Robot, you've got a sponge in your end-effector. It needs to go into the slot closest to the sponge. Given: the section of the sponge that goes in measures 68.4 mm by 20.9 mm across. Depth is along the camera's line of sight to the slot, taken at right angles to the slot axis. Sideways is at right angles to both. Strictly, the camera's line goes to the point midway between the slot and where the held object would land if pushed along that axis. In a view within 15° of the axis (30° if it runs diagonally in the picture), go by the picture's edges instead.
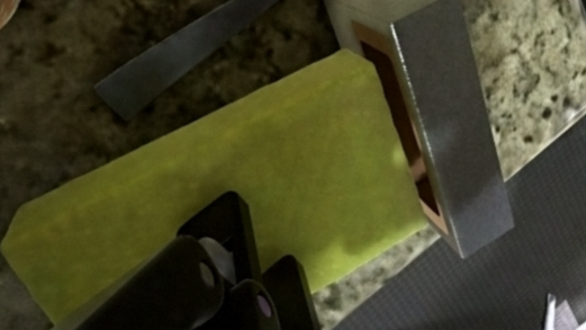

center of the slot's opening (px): (401, 130)
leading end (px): (390, 136)
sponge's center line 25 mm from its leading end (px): (328, 170)
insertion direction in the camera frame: [0.88, -0.42, 0.21]
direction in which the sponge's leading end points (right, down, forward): [0.88, -0.42, 0.21]
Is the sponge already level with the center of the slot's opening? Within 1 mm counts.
no
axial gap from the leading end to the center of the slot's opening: 5.5 mm
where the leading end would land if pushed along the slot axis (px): (403, 129)
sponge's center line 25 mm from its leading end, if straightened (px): (329, 170)
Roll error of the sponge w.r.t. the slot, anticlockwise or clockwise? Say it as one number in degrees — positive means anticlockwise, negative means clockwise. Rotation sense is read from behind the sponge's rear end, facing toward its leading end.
3
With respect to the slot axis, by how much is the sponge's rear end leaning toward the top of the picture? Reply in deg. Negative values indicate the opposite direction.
0
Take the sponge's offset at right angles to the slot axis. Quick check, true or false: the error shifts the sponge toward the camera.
True
